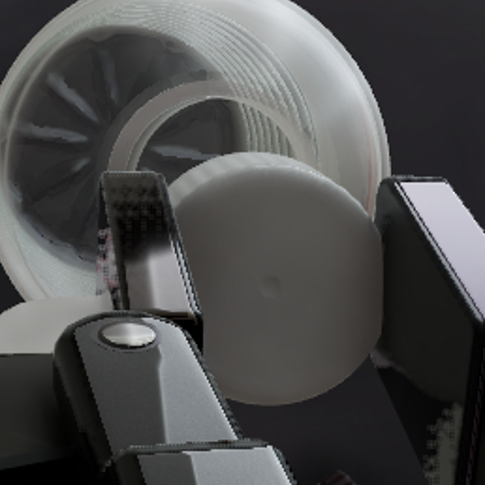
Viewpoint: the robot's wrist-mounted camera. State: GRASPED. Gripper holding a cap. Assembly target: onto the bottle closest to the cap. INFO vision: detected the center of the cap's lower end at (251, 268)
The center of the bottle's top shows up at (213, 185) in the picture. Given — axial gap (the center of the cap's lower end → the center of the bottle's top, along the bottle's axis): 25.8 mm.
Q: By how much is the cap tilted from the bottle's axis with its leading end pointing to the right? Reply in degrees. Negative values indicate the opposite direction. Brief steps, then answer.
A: Leading end at (251, 268)
10 mm back along its center line: (266, 282)
If it were straight, that would be at (266, 278)
The difference has a component of 0.3 px to the left
At about 9.07 px/mm, that's 0.3 / 9.07 = 0.0 mm
Its rear end leans asin(0.0 / 10) = 0° that way
=> 0
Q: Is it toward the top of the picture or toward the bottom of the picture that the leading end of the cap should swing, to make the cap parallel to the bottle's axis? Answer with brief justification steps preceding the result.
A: Leading end at (251, 268)
10 mm back along its center line: (266, 282)
If it were straight, that would be at (266, 278)
The difference has a component of 3.8 px toward the bottom of the picture
At about 8.98 px/mm, that's 3.8 / 8.98 = 0.4 mm
Its rear end leans asin(0.4 / 10) = 2° that way, so its leading end points toward the top of the picture
=> down
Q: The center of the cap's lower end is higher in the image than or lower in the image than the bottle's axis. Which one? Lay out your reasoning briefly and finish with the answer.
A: Leading end at (251, 268), bottle at (213, 185)
Gap along the axis ≈ 25.8 mm
Pushed straight on, it lands at (220, 245)
Its miss has a component of 59.6 px toward the bottom of the picture
Scale that way ≈ 7.38 px/mm
Offset = 59.6 / 7.38 = 8.1 mm
=> lower
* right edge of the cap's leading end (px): (369, 268)
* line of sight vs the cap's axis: 13°
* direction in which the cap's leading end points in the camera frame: [0.05, -0.06, 1.00]
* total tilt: 2°
